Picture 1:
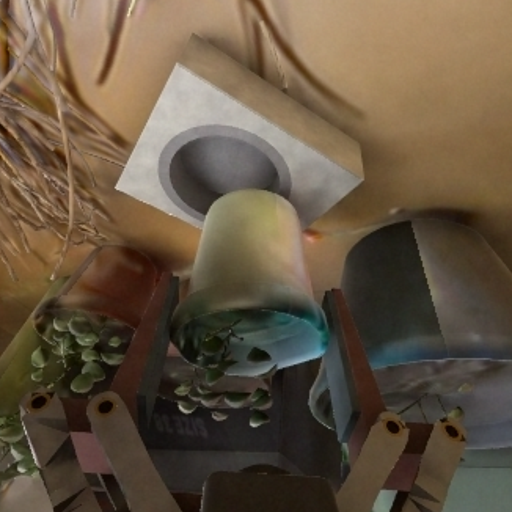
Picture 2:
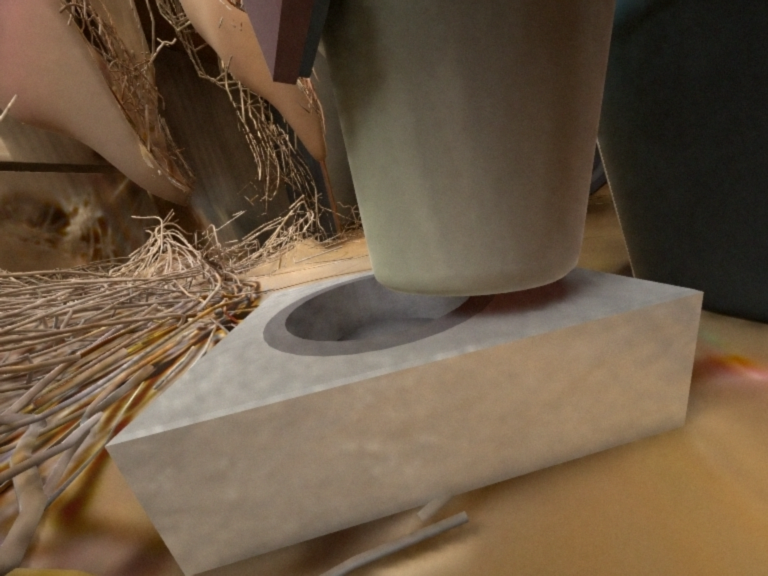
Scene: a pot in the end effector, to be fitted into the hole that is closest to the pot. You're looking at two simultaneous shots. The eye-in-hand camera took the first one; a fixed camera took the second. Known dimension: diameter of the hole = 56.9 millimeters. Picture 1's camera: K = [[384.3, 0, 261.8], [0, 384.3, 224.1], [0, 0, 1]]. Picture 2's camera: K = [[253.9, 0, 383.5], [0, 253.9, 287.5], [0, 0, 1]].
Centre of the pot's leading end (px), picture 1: (252, 219)
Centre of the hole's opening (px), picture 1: (224, 182)
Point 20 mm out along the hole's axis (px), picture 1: (218, 210)
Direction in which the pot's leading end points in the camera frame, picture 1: [0.00, -0.74, 0.67]
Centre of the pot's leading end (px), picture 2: (464, 273)
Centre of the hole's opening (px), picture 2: (378, 295)
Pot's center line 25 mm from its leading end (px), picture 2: (459, 177)
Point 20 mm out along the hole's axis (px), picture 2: (364, 232)
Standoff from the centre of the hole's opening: 0.0039 m
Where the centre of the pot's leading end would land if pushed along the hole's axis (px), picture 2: (466, 286)
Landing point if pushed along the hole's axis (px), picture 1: (253, 214)

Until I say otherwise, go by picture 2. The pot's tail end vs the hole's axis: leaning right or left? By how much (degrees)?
4° right

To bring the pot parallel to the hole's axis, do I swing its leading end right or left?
Right

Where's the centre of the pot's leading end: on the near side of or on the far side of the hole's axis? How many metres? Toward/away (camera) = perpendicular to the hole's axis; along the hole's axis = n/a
0.0052 m to the near side

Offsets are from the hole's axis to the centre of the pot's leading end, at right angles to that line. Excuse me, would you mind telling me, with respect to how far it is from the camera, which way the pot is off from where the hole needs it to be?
Too near the camera

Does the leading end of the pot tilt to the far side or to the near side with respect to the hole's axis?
Near side

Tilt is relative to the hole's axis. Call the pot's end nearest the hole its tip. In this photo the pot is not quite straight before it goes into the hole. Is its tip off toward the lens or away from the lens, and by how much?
Toward the lens, 3°

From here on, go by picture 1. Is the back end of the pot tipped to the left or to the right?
right
